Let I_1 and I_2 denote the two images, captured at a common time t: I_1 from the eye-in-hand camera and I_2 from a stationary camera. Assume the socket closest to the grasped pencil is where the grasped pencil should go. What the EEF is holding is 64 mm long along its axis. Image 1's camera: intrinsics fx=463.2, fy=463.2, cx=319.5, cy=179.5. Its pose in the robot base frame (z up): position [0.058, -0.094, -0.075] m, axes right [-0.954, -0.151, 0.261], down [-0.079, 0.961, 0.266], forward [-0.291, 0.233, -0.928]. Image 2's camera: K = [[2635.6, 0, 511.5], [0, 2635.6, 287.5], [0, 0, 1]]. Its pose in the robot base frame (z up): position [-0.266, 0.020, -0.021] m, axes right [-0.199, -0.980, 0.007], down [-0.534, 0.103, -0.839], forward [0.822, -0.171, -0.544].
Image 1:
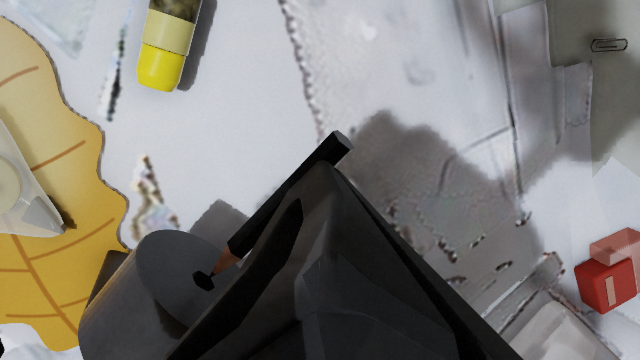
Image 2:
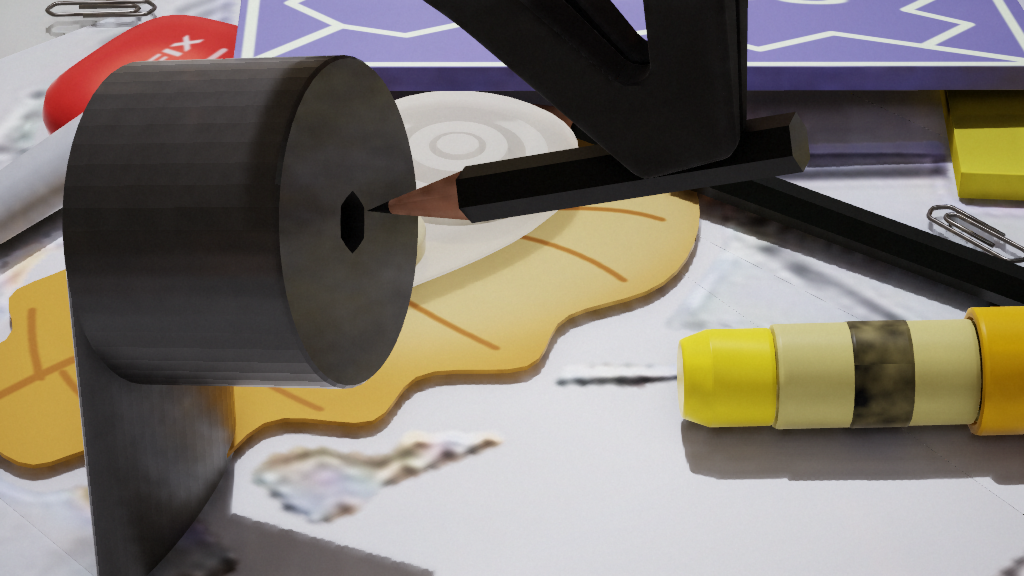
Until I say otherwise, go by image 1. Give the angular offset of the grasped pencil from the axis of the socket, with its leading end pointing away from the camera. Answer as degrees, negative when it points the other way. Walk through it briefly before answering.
Leading end at (208, 279)
50 mm back along its center line: (309, 175)
If it were straight, that would be at (309, 164)
The difference has a component of 6.1 px nearer to the camera
At about 0.85 px/mm, that's 6.1 / 0.85 = 7.2 mm
Its back end leans asin(7.2 / 50) = 8° that way, so its leading end points further from the camera
Answer: 8

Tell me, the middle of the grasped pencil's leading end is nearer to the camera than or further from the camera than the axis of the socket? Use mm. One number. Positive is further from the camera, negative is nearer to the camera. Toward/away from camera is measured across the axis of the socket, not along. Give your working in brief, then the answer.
Image 1: leading end at (208, 279), socket at (203, 280)
Image 2: leading end at (366, 210), socket at (352, 222)
Let g be the gap along the axis, d the offset away from image 1's camera, and s the offset to the right in image 1
s ≈ 0.7 mm
In image 1 it looks 1.3 mm out along the axis: 0.85 g + 0.53 d = 1.3
In image 2 it looks -1.6 mm across the axis (down is positive): 0.99 d + 0.17 s = -1.6
Solving: g = 2.6 mm, d = -1.7 mm
Answer: -1.7
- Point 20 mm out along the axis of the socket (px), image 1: (241, 238)
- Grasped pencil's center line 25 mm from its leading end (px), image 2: (527, 185)
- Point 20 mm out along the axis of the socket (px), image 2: (484, 221)
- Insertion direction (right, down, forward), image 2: [-0.93, -0.01, 0.37]
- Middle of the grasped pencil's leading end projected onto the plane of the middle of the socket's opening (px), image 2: (349, 211)
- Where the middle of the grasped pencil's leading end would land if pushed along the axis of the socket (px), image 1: (203, 284)

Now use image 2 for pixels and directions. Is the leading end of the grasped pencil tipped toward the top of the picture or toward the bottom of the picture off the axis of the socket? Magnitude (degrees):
Down, 8 degrees
